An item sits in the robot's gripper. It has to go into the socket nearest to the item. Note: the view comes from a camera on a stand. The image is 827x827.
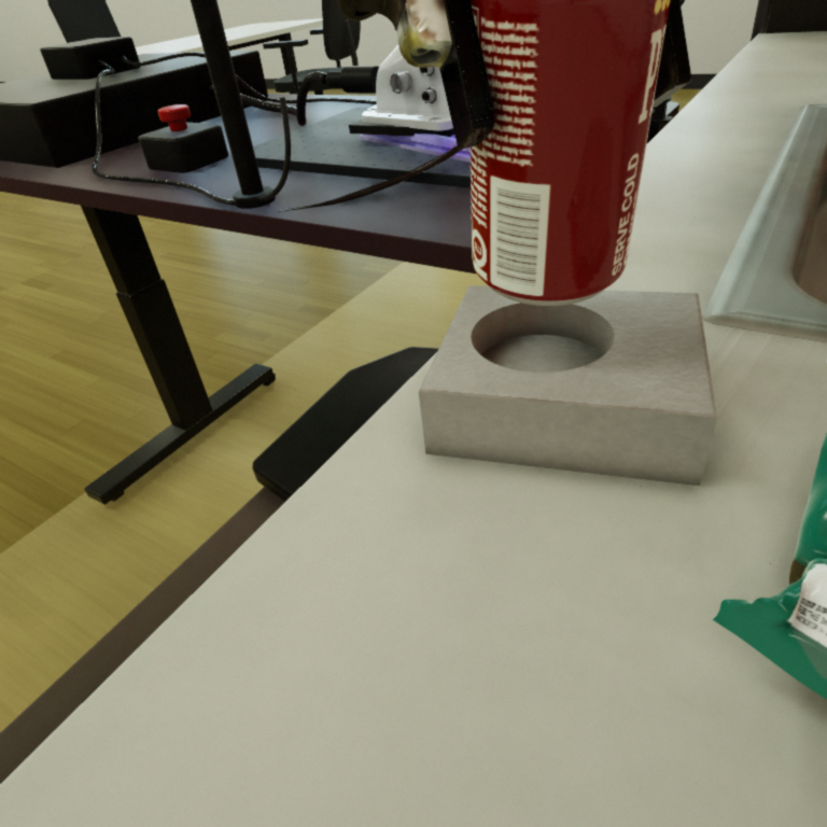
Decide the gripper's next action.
Swing the item's top 5° away from the camera, pivoting on its lower end. Shift the item 1.5 mm left and 3.8 mm away from the camera. Then push it straight in.
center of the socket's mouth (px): (541, 333)
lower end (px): (546, 273)
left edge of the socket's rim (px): (471, 333)
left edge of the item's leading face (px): (482, 272)
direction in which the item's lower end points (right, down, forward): [0.08, 0.74, 0.67]
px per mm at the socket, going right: 2.4
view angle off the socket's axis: 60°
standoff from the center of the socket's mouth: 29.0 mm
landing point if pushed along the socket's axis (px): (544, 338)
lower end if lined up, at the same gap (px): (543, 268)
